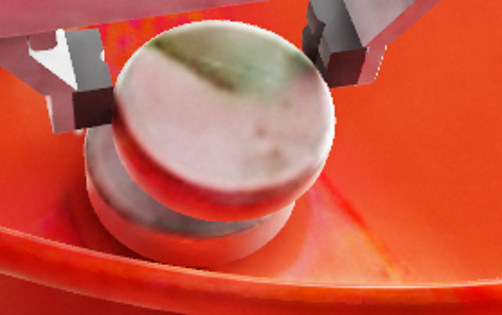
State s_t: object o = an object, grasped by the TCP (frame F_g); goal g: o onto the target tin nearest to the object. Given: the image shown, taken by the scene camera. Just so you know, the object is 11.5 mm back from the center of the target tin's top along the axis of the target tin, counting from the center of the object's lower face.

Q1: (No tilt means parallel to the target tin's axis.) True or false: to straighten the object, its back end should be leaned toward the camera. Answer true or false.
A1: false

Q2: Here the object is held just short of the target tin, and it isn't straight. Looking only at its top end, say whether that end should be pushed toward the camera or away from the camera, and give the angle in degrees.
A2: Away from the camera, 4°

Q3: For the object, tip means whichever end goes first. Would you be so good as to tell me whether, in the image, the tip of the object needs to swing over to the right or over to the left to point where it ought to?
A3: It needs to swing 2° over to the right.

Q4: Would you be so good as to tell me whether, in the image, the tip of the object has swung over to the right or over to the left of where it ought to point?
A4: It has swung 2° over to the left.
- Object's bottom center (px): (222, 126)
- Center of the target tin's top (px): (195, 145)
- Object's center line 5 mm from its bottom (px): (223, 115)
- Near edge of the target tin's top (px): (186, 240)
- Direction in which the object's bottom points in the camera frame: [-0.12, 0.46, 0.88]
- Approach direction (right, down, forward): [-0.09, 0.53, 0.85]
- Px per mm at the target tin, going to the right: 3.9
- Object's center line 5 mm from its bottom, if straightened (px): (223, 113)
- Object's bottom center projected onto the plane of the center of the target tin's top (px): (219, 153)
